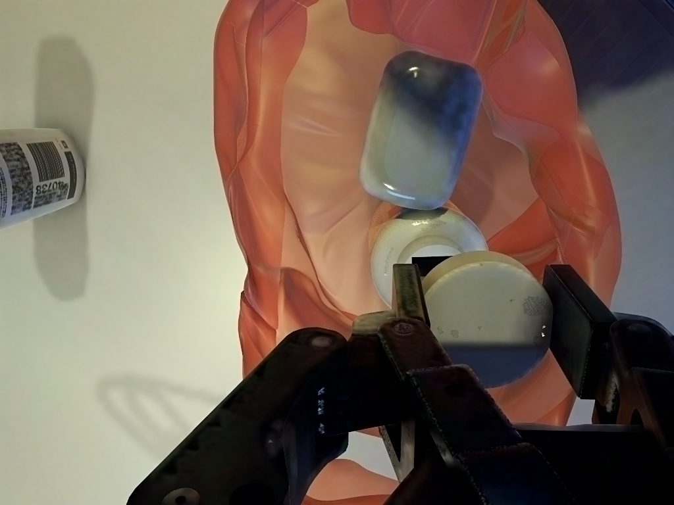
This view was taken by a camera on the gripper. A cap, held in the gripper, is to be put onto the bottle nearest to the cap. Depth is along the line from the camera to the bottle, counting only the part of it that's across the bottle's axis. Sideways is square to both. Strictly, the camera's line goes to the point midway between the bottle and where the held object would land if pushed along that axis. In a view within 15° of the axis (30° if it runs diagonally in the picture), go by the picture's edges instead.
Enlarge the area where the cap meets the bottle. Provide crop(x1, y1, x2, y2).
crop(350, 150, 630, 430)
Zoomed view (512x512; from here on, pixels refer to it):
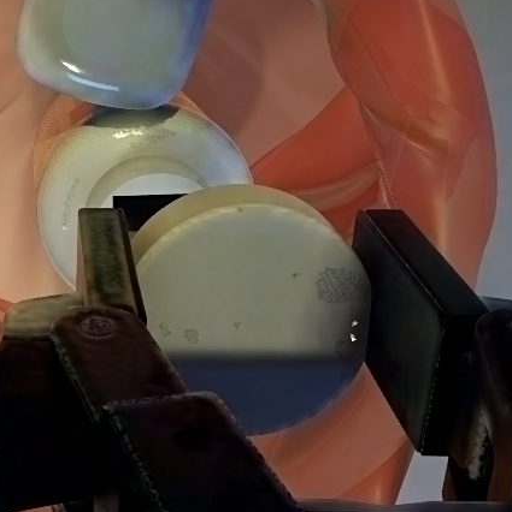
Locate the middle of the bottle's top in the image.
[158, 237]
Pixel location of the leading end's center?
[232, 298]
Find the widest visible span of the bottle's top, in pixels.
135
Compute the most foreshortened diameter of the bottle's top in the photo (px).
124
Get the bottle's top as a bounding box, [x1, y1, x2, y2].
[91, 172, 225, 300]
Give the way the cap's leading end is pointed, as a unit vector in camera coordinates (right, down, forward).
[0.05, -0.28, 0.96]
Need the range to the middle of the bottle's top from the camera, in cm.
24.3 cm
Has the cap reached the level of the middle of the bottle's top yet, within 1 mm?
No
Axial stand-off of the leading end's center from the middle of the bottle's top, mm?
69.5 mm
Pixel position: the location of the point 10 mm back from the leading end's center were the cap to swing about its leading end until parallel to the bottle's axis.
[245, 320]
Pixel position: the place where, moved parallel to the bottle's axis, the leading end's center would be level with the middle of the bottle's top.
[170, 192]
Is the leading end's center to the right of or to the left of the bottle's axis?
Right
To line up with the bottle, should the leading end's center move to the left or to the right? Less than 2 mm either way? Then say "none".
Left
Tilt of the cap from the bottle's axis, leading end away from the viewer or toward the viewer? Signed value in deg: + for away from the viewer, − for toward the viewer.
-2
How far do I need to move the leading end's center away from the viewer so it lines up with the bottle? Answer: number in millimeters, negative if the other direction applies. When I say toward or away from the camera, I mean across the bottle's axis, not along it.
+8.5
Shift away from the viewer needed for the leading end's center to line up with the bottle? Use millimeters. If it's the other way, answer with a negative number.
+8.5
